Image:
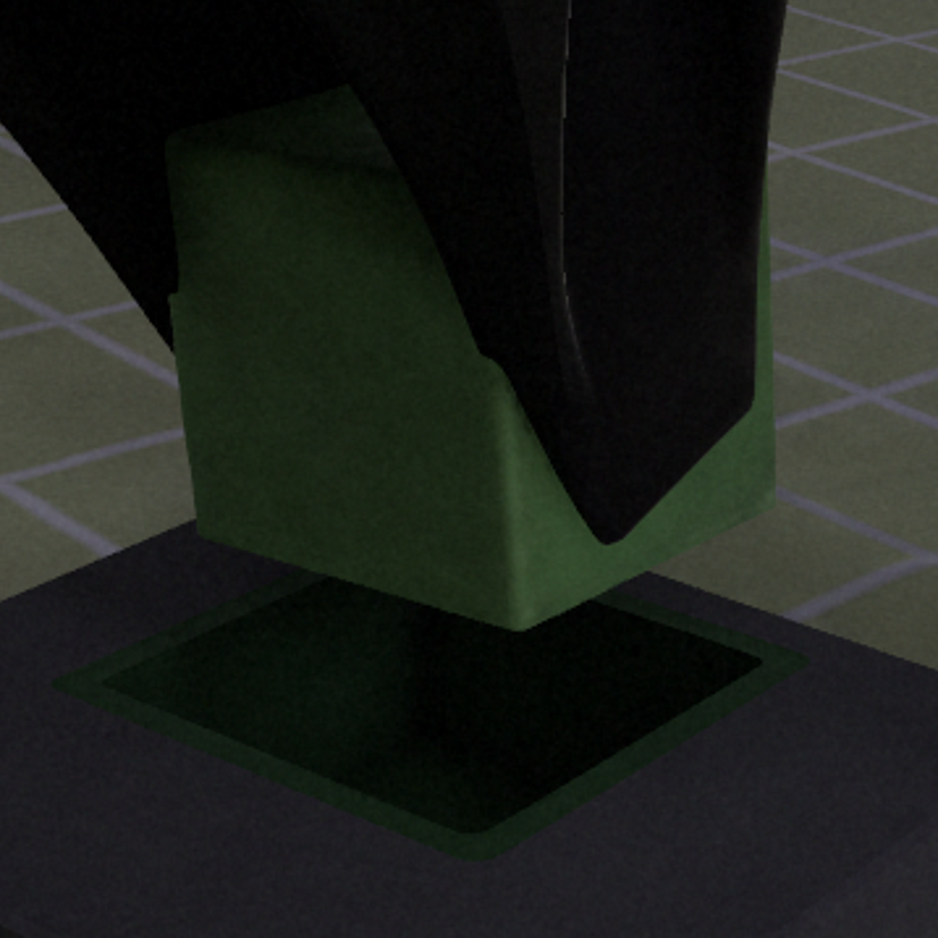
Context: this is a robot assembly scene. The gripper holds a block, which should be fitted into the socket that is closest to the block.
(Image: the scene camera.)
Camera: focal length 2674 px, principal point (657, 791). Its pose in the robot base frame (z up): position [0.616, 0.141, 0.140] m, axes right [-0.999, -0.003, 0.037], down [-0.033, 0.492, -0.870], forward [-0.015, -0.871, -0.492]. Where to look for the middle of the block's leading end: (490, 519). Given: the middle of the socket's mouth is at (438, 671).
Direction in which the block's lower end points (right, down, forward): [0.01, 0.89, 0.45]
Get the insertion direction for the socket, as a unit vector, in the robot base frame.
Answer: [0.00, 0.00, -1.00]
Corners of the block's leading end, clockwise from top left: (191, 534), (468, 423), (781, 503), (515, 635)
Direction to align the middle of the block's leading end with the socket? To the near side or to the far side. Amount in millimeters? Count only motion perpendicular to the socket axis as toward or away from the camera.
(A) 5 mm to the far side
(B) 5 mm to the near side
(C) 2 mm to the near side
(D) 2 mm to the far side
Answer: B
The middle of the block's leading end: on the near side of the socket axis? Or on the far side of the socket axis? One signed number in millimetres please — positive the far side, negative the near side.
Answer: 5
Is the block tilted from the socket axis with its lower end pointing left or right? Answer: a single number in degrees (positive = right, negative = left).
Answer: 2.5
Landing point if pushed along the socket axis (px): (489, 646)
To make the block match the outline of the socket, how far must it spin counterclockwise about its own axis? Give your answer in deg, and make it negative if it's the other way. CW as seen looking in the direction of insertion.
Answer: 1.4
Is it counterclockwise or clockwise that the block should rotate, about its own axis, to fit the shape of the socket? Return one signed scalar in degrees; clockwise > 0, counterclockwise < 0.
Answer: -1.4
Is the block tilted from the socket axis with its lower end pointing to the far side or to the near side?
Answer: Near side
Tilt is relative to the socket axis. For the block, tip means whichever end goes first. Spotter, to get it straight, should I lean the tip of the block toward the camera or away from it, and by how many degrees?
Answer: Away from the camera, 2.8°
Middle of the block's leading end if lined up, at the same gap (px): (438, 541)
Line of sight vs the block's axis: 69.1°
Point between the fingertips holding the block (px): (513, 418)
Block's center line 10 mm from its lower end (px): (485, 405)
